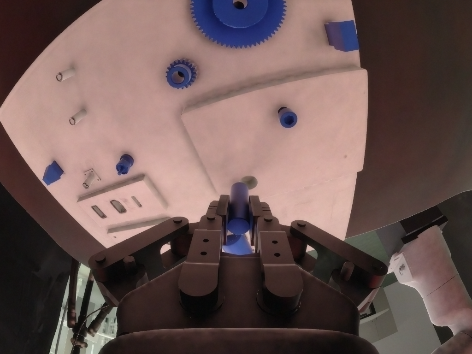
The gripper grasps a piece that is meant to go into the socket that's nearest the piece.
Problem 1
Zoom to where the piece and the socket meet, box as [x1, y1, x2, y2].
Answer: [190, 160, 290, 260]
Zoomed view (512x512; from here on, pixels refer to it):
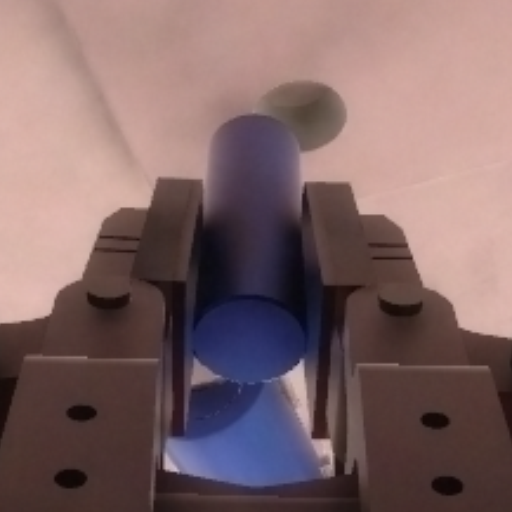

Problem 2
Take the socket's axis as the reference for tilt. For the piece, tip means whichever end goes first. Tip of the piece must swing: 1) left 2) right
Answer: 1

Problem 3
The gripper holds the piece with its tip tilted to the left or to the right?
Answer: The tip is tilted to the right.
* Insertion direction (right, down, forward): [-0.05, -0.63, 0.77]
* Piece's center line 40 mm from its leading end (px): (250, 299)
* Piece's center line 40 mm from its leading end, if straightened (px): (271, 338)
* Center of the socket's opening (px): (299, 118)
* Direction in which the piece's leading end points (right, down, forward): [0.03, -0.46, 0.89]
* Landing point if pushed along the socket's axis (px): (250, 119)

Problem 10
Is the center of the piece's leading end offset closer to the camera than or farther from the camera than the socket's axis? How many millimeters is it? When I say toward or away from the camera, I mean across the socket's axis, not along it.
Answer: Closer, 1.0 mm
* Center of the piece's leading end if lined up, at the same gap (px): (304, 151)

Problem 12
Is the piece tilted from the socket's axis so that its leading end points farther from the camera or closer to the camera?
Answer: Farther
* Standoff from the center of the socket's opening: 8.8 mm
